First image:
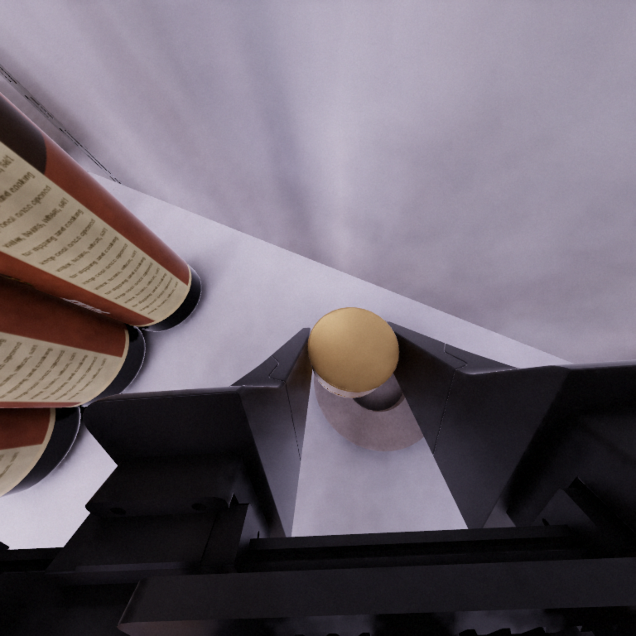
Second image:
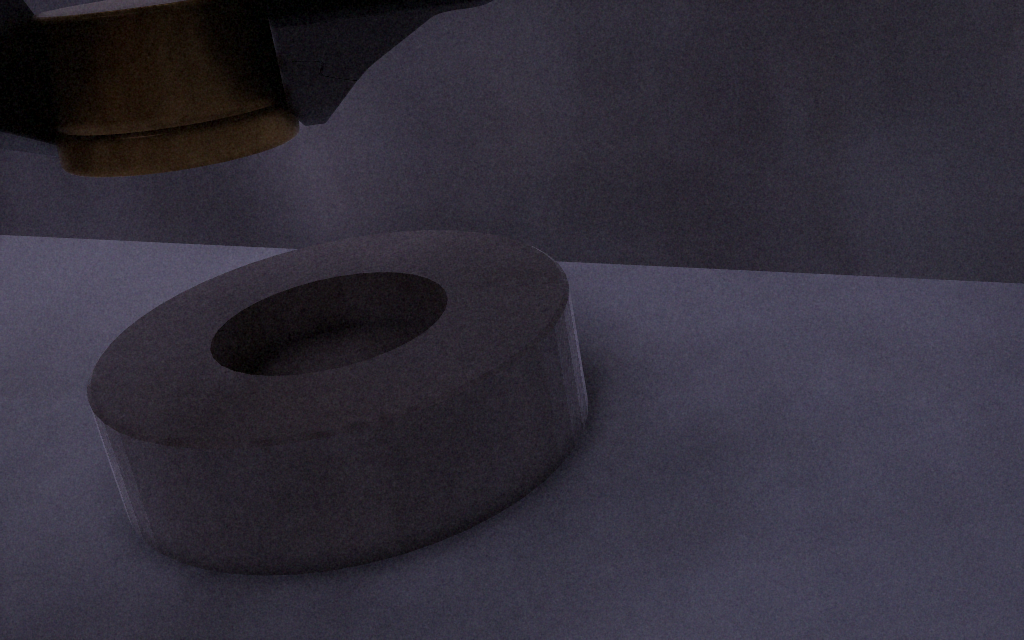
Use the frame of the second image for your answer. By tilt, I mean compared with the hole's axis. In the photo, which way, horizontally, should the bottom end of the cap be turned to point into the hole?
Right
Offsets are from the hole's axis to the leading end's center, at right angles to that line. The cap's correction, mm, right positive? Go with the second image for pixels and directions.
16 mm
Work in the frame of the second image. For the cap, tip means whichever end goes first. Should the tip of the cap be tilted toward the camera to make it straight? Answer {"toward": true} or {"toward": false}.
{"toward": false}
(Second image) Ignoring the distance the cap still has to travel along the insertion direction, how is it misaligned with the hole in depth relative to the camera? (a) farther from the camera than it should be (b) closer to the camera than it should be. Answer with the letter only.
a
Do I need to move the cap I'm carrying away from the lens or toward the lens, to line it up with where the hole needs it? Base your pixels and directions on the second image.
I need to move it toward the lens.
